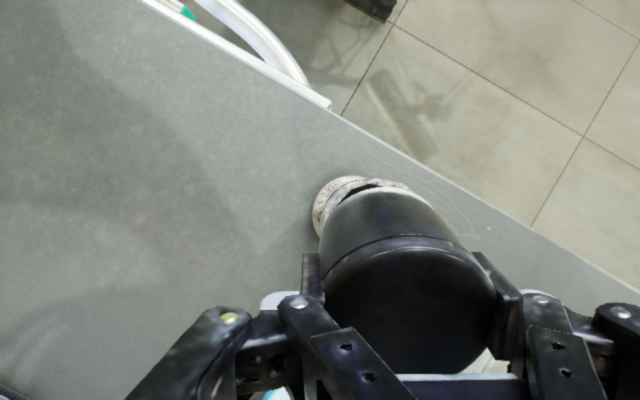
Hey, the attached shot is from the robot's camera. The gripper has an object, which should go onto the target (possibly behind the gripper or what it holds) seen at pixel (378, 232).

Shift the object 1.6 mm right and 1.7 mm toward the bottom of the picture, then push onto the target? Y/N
No. That move goes the wrong way. Swing the object's back end 25.5° toward the top of the picture, pivoting on its leading end. Shift the object 1.6 mm right and 1.7 mm toward the top of the picture. Then guide it straight on.

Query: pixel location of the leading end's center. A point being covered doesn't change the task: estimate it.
(380, 240)

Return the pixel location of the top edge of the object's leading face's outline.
(385, 185)

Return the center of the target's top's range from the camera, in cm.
20.2 cm

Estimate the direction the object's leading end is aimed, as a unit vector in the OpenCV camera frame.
[-0.02, -0.45, 0.89]

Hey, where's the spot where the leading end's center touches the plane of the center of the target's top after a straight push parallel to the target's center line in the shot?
(375, 236)

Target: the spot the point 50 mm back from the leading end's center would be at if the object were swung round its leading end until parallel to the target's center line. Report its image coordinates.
(404, 259)
